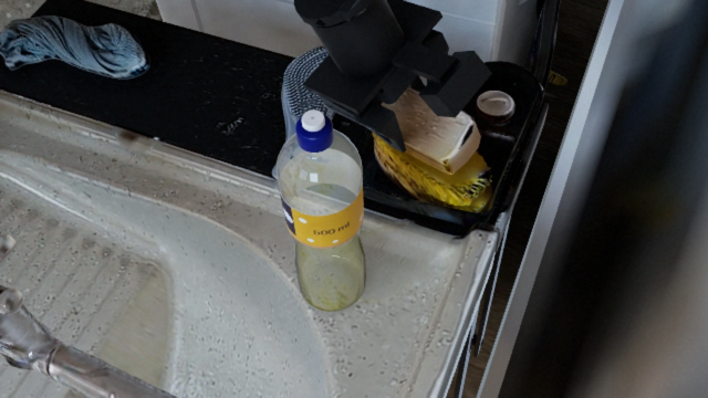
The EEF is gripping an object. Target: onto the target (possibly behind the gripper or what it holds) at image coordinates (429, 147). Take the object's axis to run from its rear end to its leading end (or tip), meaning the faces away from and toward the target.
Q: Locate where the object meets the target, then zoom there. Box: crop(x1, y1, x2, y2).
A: crop(340, 40, 520, 220)
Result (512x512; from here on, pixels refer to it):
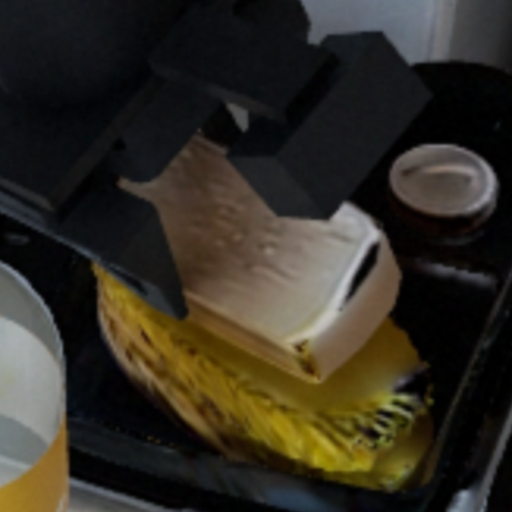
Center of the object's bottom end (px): (257, 275)
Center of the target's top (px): (256, 306)
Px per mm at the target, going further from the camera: 2.5
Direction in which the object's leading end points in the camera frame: [0.32, 0.47, 0.82]
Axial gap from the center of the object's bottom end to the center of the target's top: 16.8 mm
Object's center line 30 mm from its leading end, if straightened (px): (261, 210)
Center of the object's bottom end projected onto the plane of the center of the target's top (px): (256, 309)

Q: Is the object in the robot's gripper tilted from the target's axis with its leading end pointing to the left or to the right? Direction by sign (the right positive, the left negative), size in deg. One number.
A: 15

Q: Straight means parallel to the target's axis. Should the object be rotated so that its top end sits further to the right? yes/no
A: yes

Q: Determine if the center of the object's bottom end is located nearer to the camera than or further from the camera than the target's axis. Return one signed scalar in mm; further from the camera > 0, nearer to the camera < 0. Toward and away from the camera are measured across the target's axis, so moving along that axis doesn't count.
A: -1.3

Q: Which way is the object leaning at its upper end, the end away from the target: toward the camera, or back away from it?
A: Toward the camera

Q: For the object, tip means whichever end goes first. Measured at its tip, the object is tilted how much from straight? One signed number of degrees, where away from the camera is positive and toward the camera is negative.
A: +6°
